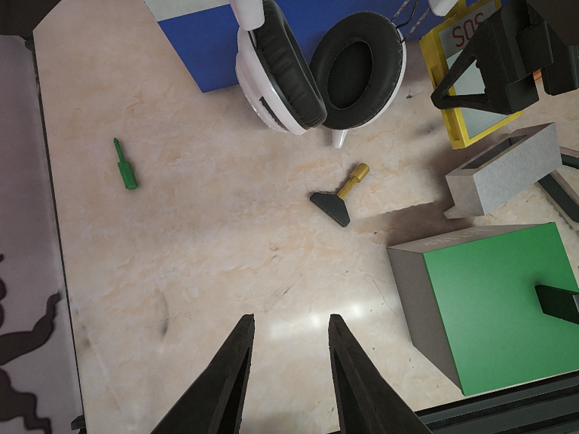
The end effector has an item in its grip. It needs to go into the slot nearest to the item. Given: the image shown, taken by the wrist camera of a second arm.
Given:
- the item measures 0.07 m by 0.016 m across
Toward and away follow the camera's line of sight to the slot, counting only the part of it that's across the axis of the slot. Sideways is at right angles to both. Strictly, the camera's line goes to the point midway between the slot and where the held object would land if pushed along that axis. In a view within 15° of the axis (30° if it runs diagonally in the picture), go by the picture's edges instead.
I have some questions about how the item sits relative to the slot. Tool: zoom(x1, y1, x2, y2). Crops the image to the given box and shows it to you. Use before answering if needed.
zoom(319, 0, 579, 260)
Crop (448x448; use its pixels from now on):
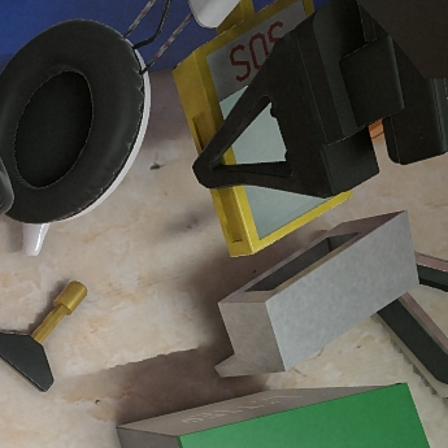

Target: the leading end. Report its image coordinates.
(289, 228)

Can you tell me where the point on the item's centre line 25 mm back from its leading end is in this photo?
(279, 190)

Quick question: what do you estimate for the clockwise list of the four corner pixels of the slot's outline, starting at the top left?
(242, 292), (327, 237), (363, 231), (271, 290)

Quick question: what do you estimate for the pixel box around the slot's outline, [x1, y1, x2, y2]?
[242, 231, 363, 292]

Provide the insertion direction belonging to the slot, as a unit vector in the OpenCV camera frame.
[0.51, 0.82, 0.25]

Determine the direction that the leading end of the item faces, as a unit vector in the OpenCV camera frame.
[0.50, 0.83, 0.24]

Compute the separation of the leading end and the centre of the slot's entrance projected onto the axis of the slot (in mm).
23.3 mm

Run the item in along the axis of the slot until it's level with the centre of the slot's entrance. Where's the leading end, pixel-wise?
(297, 260)

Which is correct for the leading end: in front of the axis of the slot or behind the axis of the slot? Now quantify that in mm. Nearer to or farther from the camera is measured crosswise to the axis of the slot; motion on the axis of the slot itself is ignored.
Can't tell exactly from this view: somewhere between 2.0 mm in front and 9.0 mm behind. I'd look again from closer, or from another side.

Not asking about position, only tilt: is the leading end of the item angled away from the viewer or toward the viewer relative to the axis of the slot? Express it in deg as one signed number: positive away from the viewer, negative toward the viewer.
-1

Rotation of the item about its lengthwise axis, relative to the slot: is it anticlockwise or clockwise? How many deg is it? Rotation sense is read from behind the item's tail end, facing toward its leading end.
Clockwise, 4 deg

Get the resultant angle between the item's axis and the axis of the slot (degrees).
1 deg
